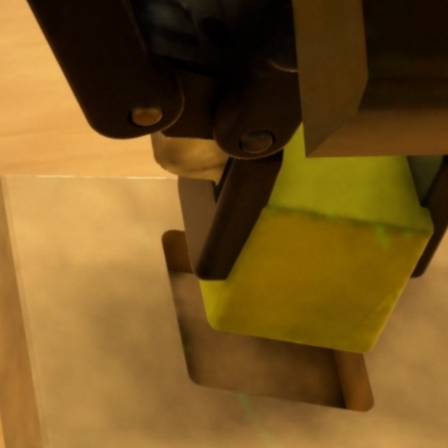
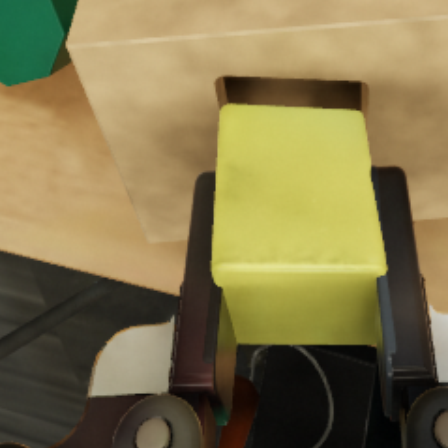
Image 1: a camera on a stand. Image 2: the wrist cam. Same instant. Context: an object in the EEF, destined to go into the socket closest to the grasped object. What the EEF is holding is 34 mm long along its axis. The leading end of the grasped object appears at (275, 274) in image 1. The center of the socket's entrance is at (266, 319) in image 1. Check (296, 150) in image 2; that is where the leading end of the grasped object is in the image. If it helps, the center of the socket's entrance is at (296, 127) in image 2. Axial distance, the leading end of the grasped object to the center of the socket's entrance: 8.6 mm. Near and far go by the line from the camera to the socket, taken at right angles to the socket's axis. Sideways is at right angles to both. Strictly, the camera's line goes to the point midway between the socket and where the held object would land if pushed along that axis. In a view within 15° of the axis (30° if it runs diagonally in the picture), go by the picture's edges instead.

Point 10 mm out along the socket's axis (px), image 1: (283, 286)
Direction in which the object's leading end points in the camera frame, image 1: [-0.26, 0.59, 0.77]
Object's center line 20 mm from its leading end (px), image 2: (300, 237)
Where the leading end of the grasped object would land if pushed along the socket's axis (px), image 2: (294, 117)
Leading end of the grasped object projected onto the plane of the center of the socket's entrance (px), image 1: (261, 303)
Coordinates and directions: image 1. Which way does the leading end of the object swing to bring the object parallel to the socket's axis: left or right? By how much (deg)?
1 deg left
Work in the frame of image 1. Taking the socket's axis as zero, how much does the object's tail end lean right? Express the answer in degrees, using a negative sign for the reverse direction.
-1
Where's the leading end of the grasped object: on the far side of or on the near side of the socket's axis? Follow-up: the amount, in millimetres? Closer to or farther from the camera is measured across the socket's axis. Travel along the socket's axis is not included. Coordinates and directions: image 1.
2.8 mm to the far side
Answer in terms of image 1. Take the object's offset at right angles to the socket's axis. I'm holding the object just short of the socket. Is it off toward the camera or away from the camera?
It's off away from the camera.
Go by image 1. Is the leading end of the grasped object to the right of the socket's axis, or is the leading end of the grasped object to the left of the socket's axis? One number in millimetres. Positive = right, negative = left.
-2.0
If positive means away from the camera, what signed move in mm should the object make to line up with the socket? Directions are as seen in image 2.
+3.4 mm
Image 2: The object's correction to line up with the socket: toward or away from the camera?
Away
